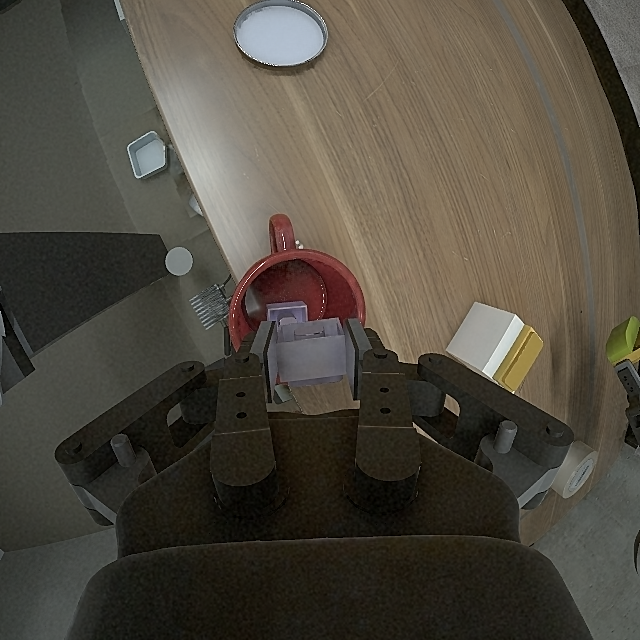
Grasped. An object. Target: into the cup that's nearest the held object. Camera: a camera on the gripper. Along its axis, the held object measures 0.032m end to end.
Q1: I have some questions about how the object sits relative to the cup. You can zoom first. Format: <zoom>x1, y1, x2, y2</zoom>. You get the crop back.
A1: <zoom>170, 200, 400, 430</zoom>
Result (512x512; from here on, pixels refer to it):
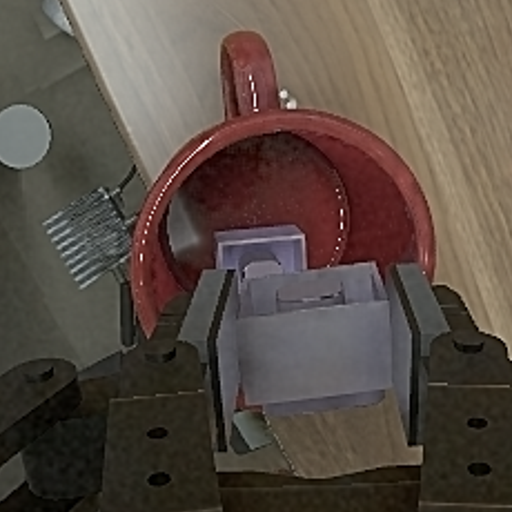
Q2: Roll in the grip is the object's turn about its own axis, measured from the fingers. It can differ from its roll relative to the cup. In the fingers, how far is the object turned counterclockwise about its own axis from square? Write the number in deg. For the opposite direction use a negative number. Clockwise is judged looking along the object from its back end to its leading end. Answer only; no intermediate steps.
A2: +6
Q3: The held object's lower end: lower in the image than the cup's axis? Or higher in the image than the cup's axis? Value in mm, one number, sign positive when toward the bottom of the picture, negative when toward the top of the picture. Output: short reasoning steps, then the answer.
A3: Leading end at (314,307), cup at (290,268)
Gap along the axis ≈ 37.6 mm
Pushed straight in, it lands at (286,270)
Its miss has a component of 1.1 px toward the bottom of the picture
Scale that way ≈ 3.31 px/mm
Offset = 1.1 / 3.31 = 0.3 mm
=> +0.3
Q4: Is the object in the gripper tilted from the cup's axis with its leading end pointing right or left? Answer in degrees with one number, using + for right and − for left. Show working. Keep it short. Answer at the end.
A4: Leading end at (314,307)
30 mm back along its center line: (315,351)
If it were straight, that would be at (345,349)
The difference has a component of 29.3 px left
At about 4.75 px/mm, that's 29.3 / 4.75 = 6.2 mm
Its back end leans asin(6.2 / 30) = 12° that way, so its leading end points right
=> +12
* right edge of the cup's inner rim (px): (422,260)
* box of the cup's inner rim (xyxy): [148, 127, 421, 397]
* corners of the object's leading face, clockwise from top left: (243,278), (374,261), (382,335), (255,351)
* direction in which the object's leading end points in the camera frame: [-0.04, -0.25, 0.97]
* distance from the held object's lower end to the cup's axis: 1.1 mm
